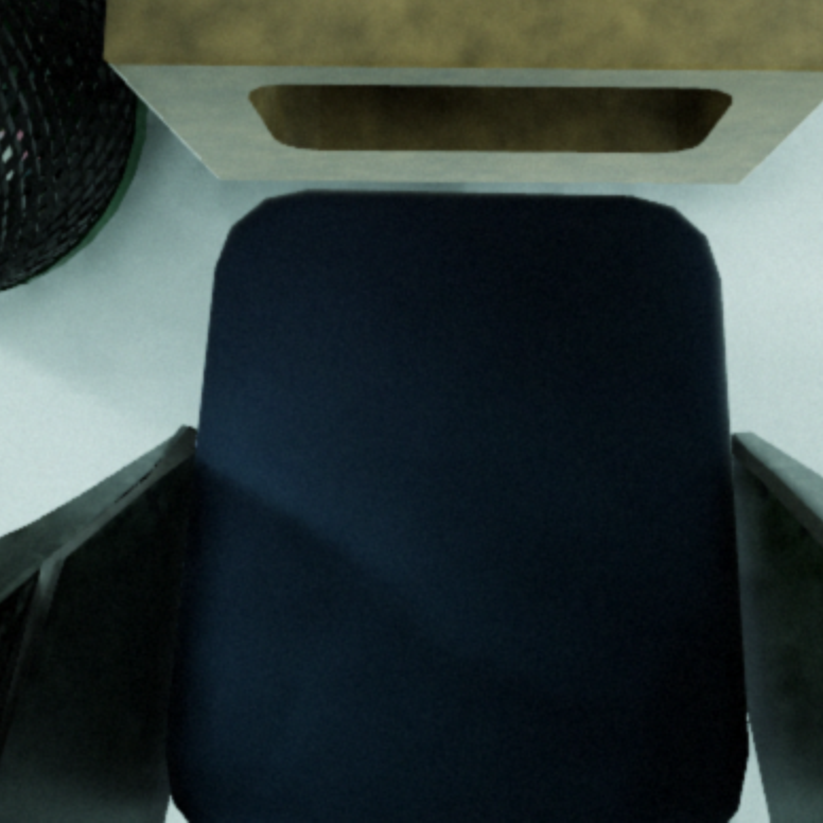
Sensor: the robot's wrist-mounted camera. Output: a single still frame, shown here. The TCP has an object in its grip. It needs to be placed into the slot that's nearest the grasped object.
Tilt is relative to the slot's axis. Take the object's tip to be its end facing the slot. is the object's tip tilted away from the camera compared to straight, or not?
yes
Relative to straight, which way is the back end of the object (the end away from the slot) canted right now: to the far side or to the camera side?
Camera side
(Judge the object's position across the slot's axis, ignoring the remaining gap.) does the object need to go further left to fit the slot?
no
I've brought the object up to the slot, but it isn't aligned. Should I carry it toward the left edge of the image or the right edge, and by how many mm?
The right edge, 3 mm
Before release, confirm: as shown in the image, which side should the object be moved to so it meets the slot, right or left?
Right
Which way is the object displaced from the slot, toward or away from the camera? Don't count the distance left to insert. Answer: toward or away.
toward
